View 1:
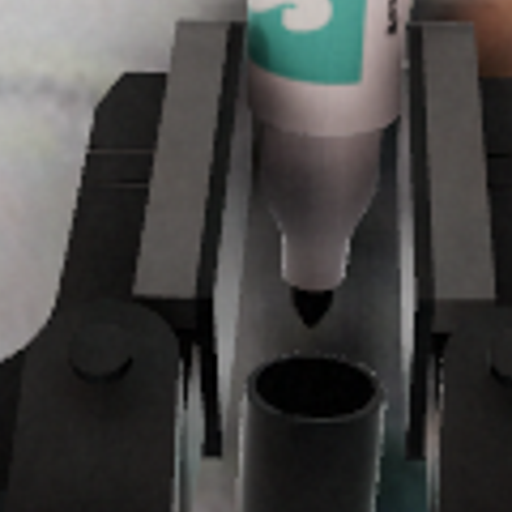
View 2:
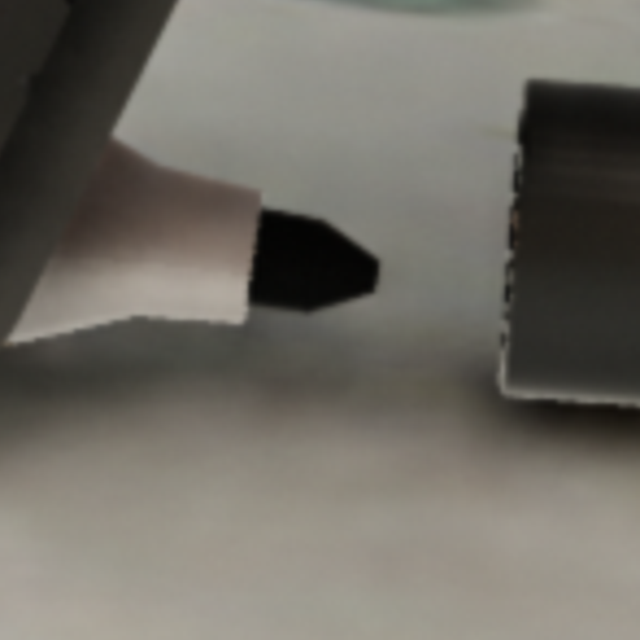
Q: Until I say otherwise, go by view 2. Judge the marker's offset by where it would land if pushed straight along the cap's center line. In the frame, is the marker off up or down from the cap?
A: down
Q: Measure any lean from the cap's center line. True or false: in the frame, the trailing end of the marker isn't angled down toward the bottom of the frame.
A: True
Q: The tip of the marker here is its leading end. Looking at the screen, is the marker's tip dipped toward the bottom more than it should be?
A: Yes
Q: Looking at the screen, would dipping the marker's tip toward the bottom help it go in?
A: No
